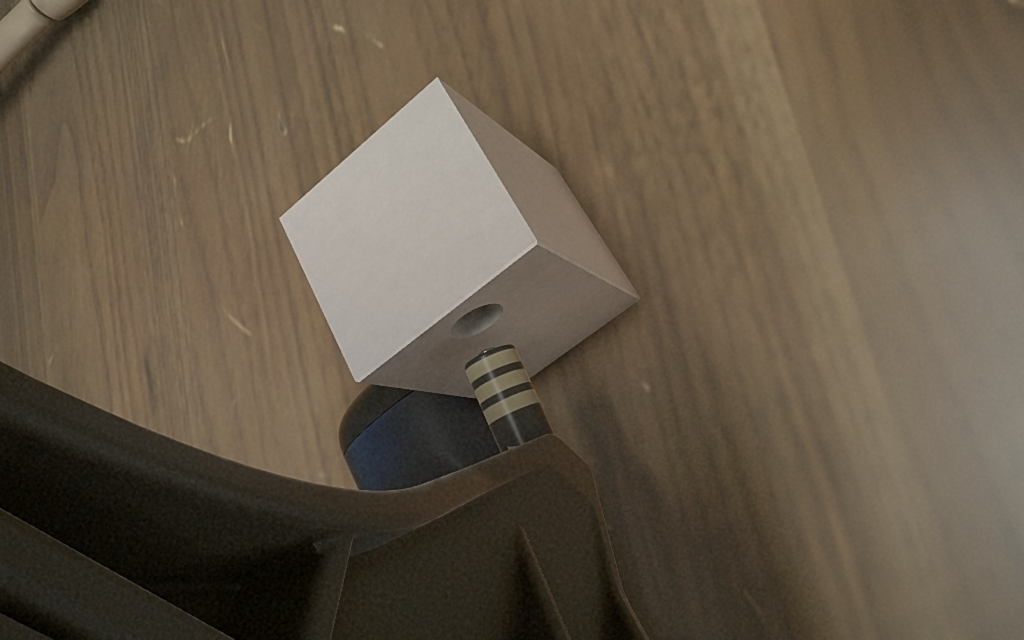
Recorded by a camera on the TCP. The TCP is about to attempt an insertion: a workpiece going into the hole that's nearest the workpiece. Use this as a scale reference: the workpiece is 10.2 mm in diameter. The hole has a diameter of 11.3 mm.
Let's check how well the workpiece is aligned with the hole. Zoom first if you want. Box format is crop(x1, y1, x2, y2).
crop(370, 270, 560, 460)
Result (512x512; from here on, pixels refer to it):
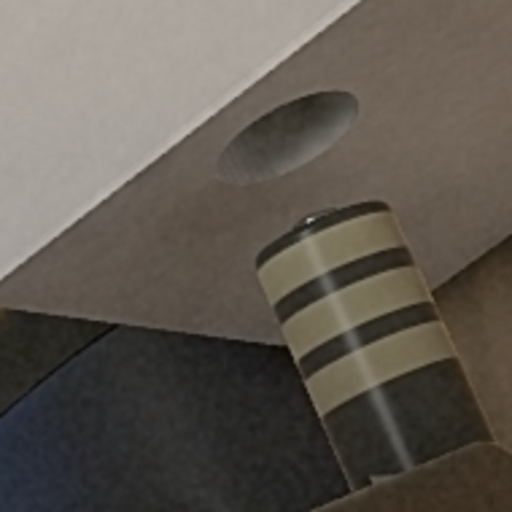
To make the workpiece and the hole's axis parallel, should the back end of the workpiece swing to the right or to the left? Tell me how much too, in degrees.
right, 4.7°
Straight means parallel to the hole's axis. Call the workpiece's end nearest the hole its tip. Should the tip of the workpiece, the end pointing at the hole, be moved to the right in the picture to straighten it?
No
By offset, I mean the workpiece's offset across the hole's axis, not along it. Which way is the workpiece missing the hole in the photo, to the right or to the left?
It's missing it to the left.
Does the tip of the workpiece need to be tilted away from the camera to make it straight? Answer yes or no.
yes
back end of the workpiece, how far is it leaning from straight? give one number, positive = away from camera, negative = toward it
+9.4°
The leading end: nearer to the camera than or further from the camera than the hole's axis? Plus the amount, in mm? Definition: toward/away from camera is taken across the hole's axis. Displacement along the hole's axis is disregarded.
nearer, 3.1 mm
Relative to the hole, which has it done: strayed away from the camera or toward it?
toward
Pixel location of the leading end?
(314, 217)
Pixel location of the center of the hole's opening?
(288, 138)
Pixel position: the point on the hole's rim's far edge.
(302, 165)
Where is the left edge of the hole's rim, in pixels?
(217, 177)
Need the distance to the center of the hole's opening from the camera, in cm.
15.8 cm
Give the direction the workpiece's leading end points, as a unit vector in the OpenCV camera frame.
[-0.40, -0.89, 0.22]
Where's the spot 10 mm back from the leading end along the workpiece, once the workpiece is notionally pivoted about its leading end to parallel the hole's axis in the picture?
(381, 340)
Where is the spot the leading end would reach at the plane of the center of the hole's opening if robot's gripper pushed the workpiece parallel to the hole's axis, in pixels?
(266, 130)
